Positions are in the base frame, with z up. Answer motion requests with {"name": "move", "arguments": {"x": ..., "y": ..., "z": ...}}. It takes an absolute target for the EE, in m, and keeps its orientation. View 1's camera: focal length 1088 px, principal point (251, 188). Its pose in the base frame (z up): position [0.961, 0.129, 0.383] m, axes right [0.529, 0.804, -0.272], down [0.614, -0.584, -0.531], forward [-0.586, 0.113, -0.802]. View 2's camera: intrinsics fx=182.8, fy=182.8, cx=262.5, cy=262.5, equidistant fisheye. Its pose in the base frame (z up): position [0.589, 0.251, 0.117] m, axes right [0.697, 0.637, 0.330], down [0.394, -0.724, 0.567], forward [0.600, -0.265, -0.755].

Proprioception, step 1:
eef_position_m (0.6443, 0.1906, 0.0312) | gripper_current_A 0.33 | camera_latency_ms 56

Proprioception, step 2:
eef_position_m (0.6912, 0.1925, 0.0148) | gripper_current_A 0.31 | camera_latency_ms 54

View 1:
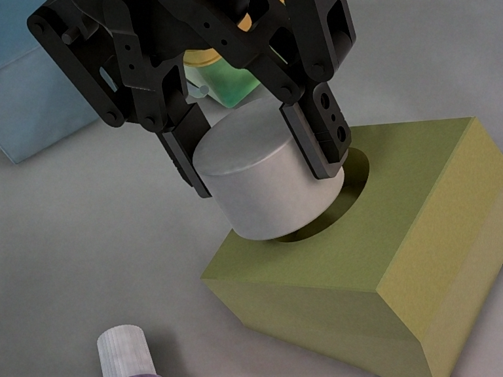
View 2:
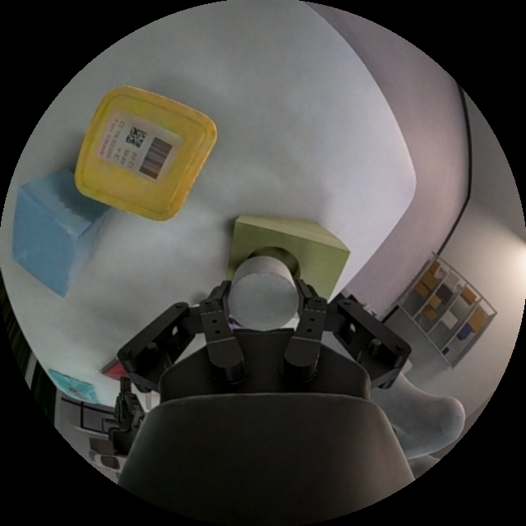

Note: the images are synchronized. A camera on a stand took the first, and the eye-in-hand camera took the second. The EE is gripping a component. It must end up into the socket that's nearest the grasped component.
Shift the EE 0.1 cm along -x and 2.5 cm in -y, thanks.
{"name": "move", "arguments": {"x": 0.6902, "y": 0.1675, "z": 0.0148}}
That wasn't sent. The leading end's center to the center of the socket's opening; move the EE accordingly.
{"name": "move", "arguments": {"x": 0.6948, "y": 0.2037, "z": 0.0108}}
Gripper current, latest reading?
0.31 A
